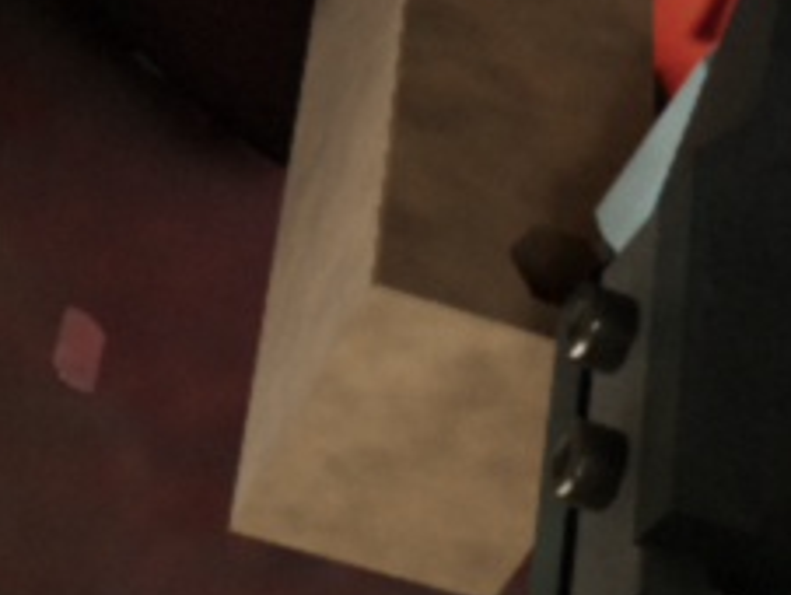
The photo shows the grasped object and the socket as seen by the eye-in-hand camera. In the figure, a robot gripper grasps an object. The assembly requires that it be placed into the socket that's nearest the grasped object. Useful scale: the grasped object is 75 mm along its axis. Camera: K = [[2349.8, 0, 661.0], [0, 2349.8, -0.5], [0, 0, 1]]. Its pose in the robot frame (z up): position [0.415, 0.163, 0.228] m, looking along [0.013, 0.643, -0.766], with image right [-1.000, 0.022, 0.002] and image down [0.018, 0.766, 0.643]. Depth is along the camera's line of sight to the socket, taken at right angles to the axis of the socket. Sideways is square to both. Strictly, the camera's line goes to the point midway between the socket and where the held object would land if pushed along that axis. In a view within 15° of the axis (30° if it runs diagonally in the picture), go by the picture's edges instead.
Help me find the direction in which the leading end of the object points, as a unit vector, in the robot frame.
[0.48, 0.88, 0.01]
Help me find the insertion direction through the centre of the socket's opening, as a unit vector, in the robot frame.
[0.45, 0.89, 0.00]
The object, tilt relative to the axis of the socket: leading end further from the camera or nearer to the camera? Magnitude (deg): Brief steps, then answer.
Leading end at (618, 260)
10 mm back along its center line: (673, 185)
If it were straight, that would be at (669, 185)
The difference has a component of 1.3 px further from the camera
At about 7.63 px/mm, that's 1.3 / 7.63 = 0.2 mm
Its back end leans asin(0.2 / 10) = 1° that way, so its leading end points nearer to the camera
So: Nearer, 1 deg
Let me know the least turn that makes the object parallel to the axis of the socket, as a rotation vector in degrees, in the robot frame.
[0, 0, 2]
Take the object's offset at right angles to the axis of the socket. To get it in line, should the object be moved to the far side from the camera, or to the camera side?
To the camera side, 4.7 mm.
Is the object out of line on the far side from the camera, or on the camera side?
On the far side from the camera, 4.7 mm.
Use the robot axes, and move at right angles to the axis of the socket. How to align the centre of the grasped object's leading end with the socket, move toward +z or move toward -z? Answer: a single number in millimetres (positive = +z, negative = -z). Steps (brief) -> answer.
Move to the right ≈ -3.7 mm, along [-0.82, 0.42, 0.39]
Move further from the camera ≈ -4.7 mm, along [-0.34, 0.18, -0.92]
z: -3.7 × 0.39 + -4.7 × -0.92 = 2.9 mm
So: +2.9
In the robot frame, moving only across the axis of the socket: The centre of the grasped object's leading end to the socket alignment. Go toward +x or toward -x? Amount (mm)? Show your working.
Move to the right ≈ -3.7 mm, along [-0.82, 0.42, 0.39]
Move further from the camera ≈ -4.7 mm, along [-0.34, 0.18, -0.92]
x: -3.7 × -0.82 + -4.7 × -0.34 = 4.6 mm
So: +x, 4.6 mm
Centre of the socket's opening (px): (561, 268)
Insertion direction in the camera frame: [-0.43, 0.69, 0.58]
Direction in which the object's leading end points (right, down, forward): [-0.46, 0.68, 0.57]
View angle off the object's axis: 50 deg
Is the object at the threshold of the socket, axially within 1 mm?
Yes
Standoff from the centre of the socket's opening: 0.1 mm
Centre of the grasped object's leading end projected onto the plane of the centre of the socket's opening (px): (618, 261)
